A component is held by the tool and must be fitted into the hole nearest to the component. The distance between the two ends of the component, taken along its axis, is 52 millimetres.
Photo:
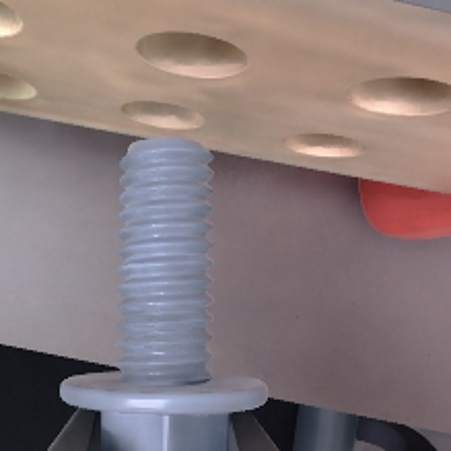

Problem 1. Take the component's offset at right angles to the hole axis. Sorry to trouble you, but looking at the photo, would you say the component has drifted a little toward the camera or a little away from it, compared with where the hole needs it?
away
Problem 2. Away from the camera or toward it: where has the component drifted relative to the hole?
Away from it
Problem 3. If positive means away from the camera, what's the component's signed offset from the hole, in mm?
+12 mm
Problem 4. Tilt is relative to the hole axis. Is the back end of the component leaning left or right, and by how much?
Right, 8°
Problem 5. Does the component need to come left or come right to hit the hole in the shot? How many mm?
Right, 1 mm
